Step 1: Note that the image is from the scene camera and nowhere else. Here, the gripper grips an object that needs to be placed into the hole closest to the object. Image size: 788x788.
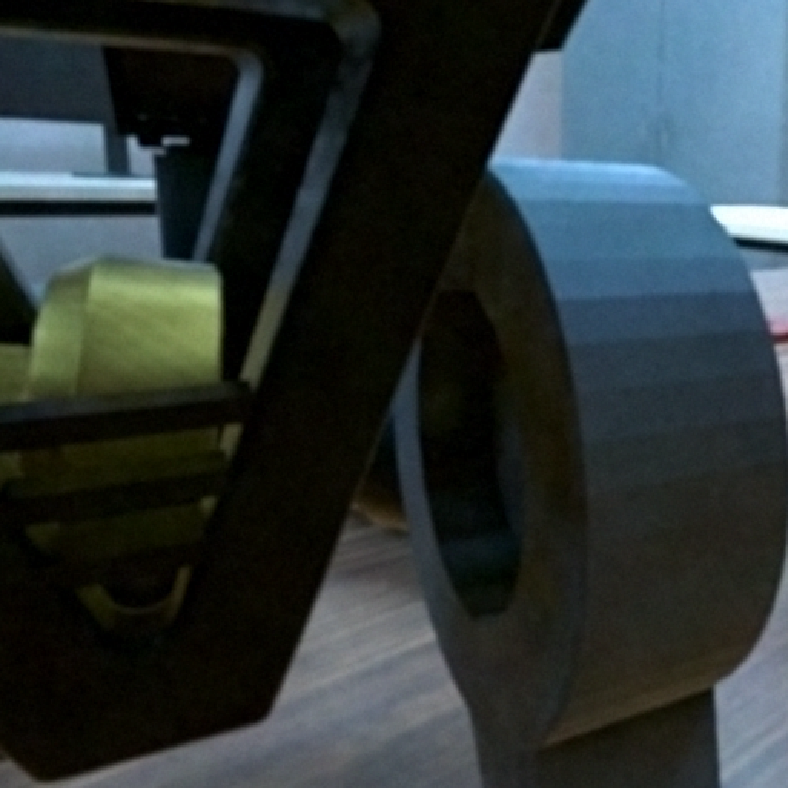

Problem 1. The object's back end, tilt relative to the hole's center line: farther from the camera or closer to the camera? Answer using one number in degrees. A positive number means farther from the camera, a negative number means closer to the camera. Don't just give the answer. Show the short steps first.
Leading end at (195, 468)
10 mm back along its center line: (61, 469)
If it were straight, that would be at (61, 485)
The difference has a component of 0.4 px closer to the camera
At about 1.11 px/mm, that's 0.4 / 1.11 = 0.4 mm
Its back end leans asin(0.4 / 10) = 2° that way, so its leading end points farther from the camera
Answer: -2

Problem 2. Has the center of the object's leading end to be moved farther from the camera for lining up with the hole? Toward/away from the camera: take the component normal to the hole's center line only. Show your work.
Leading end at (195, 468), hole at (461, 449)
Gap along the axis ≈ 26.8 mm
Pushed straight in, it lands at (477, 431)
Its miss has a component of 17.3 px closer to the camera
Scale that way ≈ 2.56 px/mm
Offset = 17.3 / 2.56 = 6.8 mm
Answer: Yes

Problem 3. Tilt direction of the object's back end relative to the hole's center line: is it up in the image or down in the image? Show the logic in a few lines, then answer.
Leading end at (195, 468)
10 mm back along its center line: (61, 469)
If it were straight, that would be at (61, 485)
The difference has a component of 16.4 px up in the image
At about 11.38 px/mm, that's 16.4 / 11.38 = 1.4 mm
Its back end leans asin(1.4 / 10) = 8° that way, so its leading end points down in the image
Answer: Up

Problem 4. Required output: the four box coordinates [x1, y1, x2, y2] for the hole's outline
[416, 279, 524, 626]

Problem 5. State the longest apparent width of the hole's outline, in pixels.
349

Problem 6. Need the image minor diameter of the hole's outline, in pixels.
101

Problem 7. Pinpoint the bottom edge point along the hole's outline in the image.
(480, 626)

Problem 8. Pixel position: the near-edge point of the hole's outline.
(521, 443)

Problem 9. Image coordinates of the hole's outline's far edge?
(419, 454)

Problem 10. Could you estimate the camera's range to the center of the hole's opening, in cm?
10.8 cm
